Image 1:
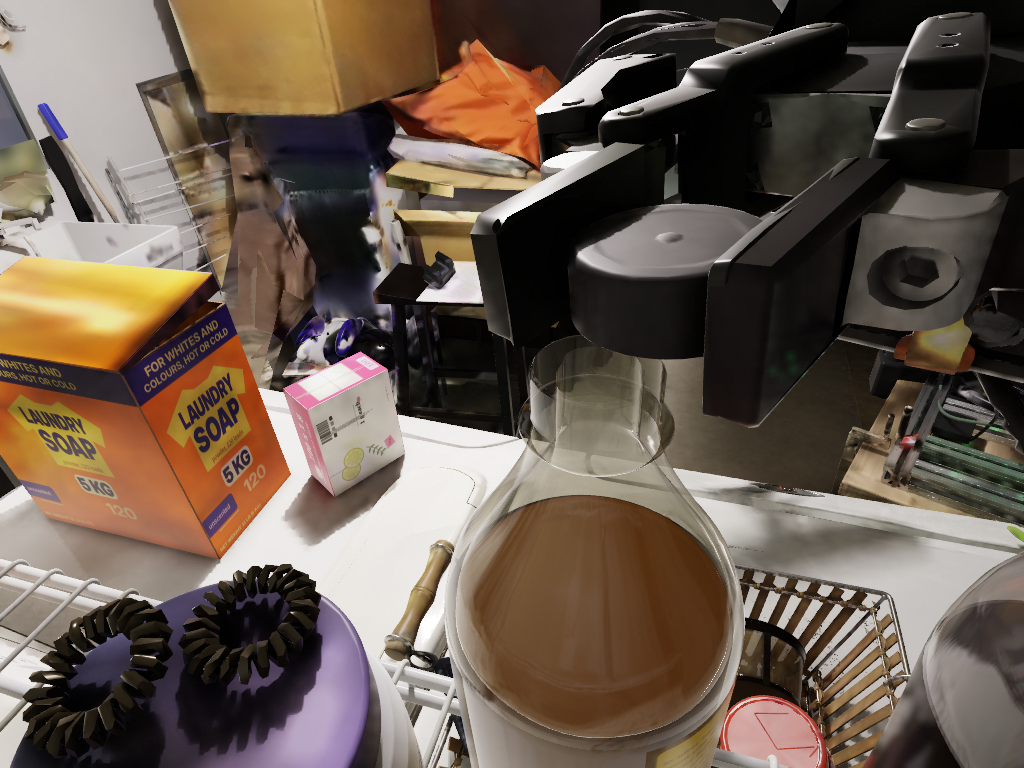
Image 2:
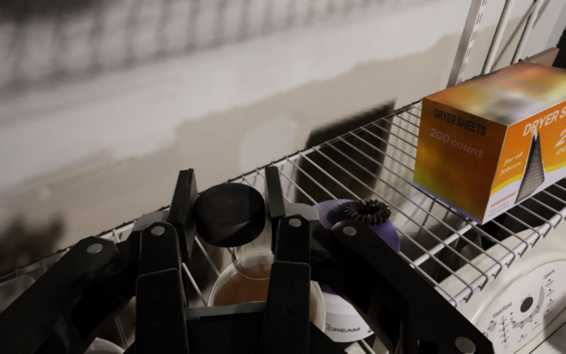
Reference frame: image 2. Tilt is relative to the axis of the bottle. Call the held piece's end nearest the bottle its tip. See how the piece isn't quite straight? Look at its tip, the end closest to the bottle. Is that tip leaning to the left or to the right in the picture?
Left
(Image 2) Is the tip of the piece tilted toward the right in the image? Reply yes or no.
no
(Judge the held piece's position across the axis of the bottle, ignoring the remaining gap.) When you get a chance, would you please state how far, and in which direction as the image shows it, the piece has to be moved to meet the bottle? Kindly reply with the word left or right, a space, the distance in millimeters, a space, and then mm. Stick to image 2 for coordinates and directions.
right 12 mm
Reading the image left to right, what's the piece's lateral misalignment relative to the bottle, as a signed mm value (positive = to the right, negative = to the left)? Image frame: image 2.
-12 mm
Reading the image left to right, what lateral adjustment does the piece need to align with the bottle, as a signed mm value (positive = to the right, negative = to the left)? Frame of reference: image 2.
+12 mm
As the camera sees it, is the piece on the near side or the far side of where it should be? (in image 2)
the near side
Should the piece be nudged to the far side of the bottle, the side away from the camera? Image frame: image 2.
Yes
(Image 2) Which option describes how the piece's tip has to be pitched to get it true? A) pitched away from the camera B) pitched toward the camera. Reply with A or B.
A
